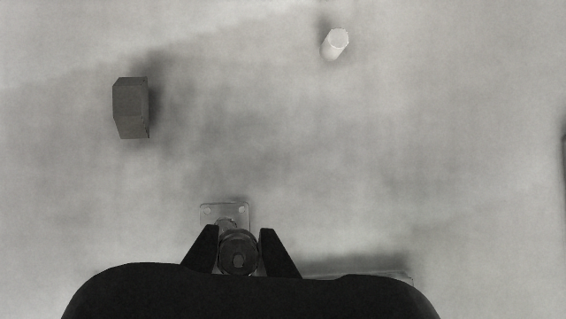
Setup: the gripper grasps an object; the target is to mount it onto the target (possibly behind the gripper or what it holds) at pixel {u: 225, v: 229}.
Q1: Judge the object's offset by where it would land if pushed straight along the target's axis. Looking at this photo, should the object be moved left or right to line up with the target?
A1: It should be moved left.
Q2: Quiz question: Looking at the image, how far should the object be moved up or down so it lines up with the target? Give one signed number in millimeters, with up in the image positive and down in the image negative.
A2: +6.2 mm
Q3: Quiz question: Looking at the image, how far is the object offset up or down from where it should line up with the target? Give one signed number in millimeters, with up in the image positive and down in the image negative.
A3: -6.2 mm
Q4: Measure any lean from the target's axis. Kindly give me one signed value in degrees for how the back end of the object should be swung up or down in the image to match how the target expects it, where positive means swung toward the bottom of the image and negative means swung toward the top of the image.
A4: -4°
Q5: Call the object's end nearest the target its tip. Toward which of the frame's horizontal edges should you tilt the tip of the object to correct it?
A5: Toward the bottom edge
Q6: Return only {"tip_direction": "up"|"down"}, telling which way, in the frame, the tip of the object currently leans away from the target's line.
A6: {"tip_direction": "up"}
